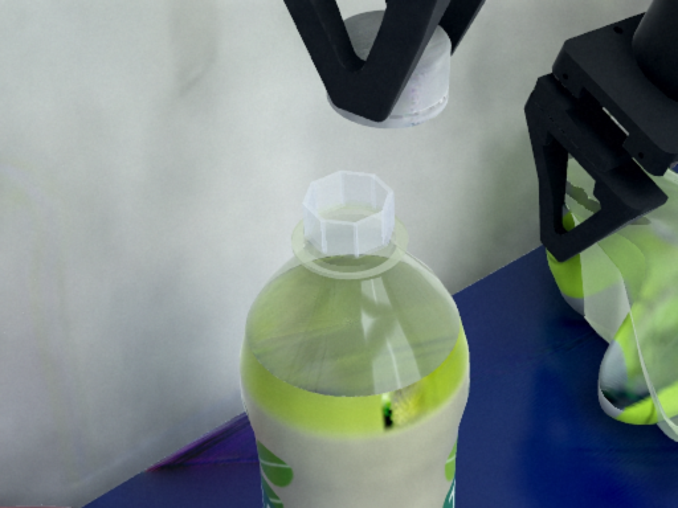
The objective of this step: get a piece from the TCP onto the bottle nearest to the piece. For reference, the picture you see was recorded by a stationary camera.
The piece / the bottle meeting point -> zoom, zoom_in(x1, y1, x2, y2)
zoom_in(280, 10, 560, 290)
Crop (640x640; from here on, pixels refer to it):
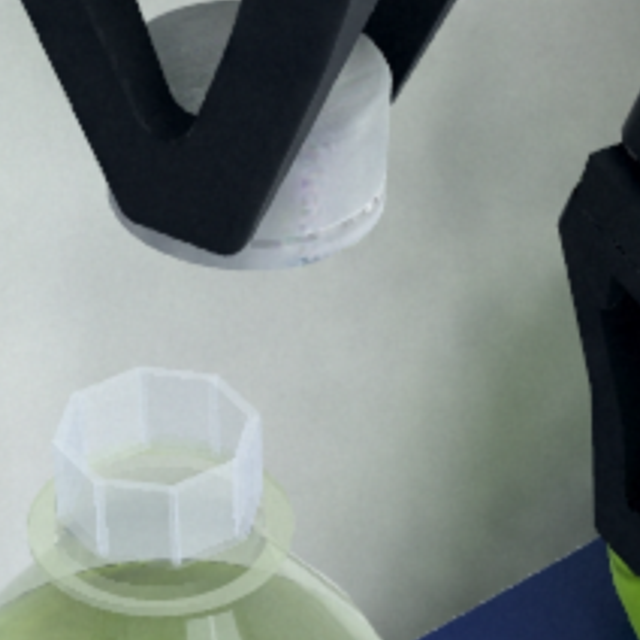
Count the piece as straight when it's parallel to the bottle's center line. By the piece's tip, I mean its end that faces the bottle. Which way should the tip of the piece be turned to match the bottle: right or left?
Right
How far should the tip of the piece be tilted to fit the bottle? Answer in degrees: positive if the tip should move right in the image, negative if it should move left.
+3.6°
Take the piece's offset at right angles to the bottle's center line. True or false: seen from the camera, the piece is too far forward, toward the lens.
True
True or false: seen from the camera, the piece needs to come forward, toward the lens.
False
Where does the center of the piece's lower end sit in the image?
(245, 190)
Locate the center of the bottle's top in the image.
(155, 428)
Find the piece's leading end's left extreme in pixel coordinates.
(106, 188)
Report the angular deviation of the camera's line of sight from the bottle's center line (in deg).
52.2°
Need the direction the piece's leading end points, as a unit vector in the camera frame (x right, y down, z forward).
[-0.02, 0.77, 0.64]
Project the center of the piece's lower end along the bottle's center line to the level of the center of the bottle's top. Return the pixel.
(253, 430)
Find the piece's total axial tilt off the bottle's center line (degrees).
3.6°
